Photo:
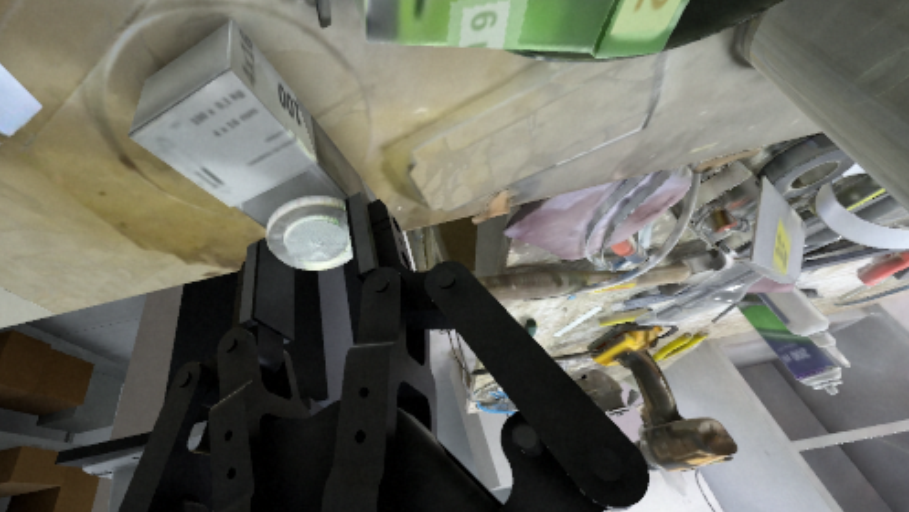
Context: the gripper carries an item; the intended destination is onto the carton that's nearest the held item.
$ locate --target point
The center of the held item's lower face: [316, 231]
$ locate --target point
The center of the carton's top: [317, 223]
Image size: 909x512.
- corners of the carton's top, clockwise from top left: [229, 203], [314, 157], [389, 240], [320, 271]
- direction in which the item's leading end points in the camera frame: [-0.12, -0.73, 0.67]
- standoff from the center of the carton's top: 7.2 mm
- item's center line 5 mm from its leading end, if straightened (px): [317, 241]
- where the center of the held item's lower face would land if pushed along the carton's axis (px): [315, 217]
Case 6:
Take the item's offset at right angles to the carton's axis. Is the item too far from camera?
No
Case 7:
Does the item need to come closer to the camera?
No.
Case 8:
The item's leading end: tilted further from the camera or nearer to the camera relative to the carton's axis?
further
